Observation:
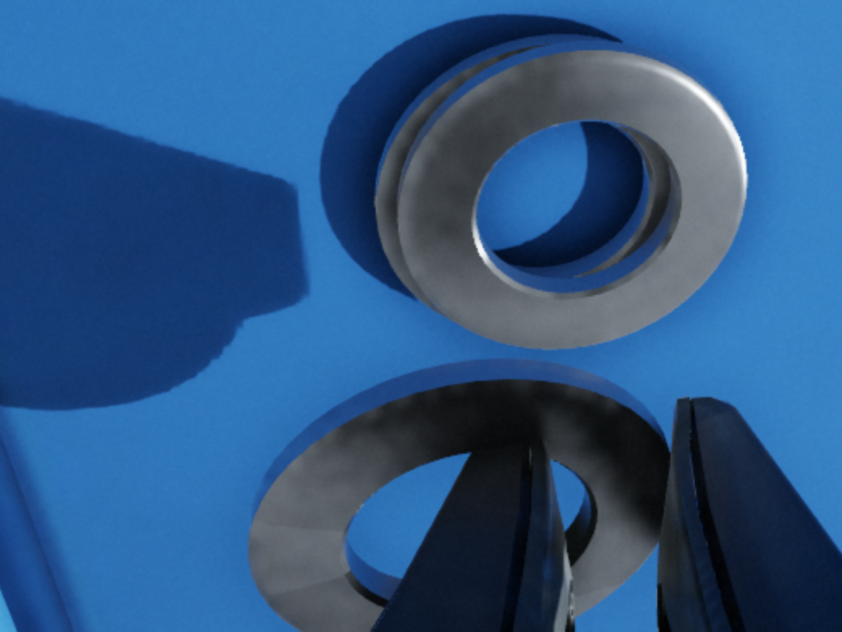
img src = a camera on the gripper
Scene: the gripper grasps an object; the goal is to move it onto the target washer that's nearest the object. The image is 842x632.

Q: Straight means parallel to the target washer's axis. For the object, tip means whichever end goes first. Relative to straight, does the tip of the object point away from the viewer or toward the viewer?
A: toward
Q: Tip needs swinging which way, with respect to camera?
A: Away from the camera.
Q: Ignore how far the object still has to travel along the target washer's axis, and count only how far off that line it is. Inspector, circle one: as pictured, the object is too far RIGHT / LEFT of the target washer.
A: Left
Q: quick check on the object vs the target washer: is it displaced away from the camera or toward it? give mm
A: away from the camera, 7.2 mm
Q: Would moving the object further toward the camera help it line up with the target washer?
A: Yes
